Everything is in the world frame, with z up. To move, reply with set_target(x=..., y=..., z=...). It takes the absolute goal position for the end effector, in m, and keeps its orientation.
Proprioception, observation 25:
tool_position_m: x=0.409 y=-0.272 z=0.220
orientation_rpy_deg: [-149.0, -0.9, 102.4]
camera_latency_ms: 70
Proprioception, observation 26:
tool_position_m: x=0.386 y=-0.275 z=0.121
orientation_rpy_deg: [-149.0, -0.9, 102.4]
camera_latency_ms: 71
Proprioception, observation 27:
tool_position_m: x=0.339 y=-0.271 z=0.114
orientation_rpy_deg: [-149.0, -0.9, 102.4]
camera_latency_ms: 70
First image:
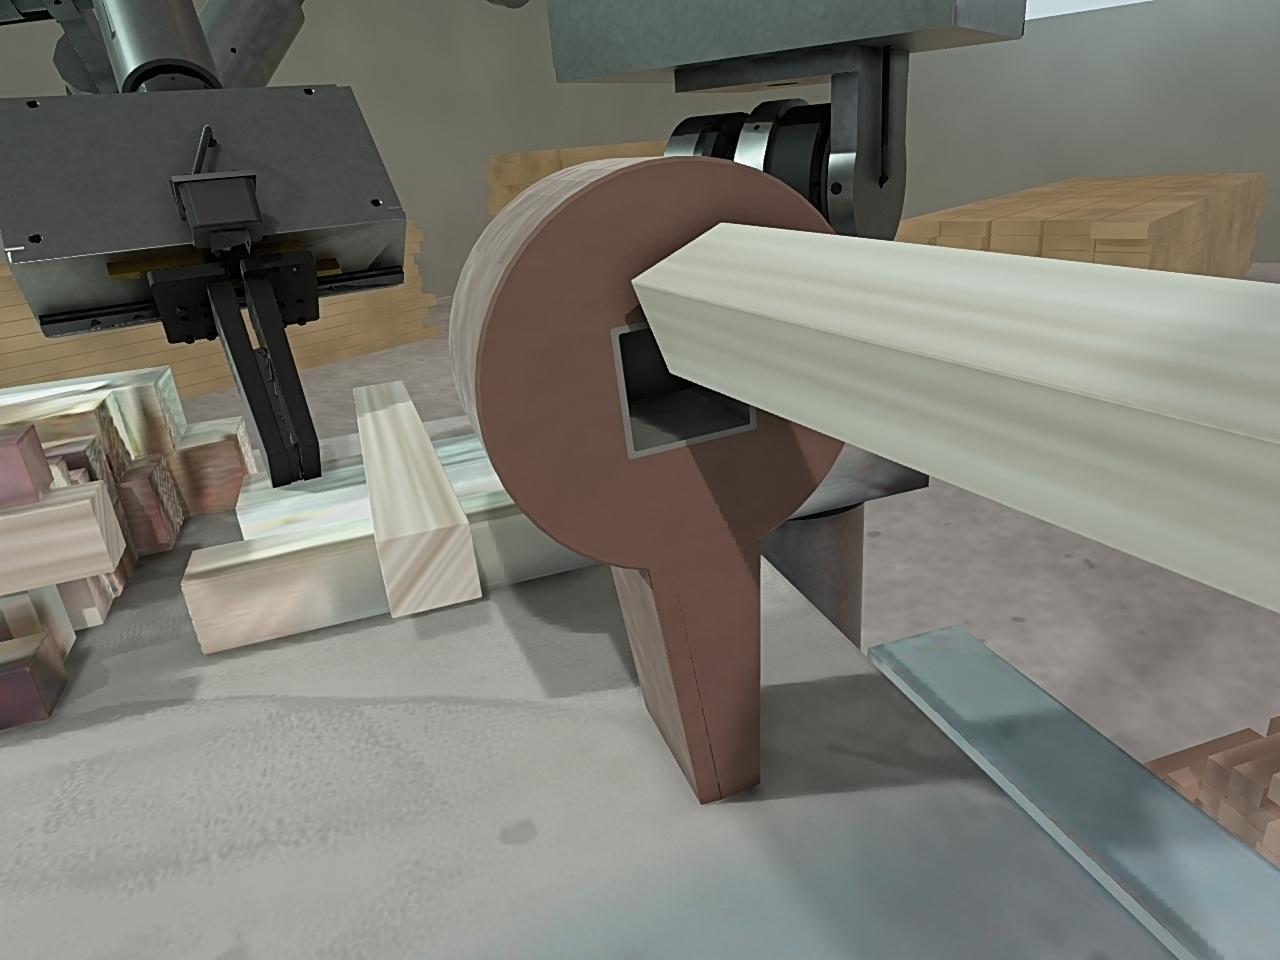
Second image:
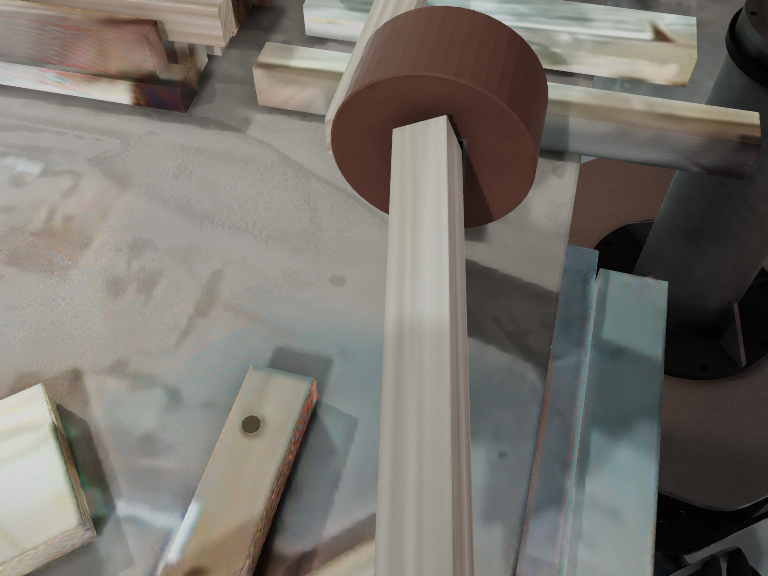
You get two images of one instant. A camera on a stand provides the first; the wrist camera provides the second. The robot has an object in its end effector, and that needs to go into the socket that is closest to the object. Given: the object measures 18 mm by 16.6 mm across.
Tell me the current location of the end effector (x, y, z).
x=0.339 y=-0.271 z=0.114
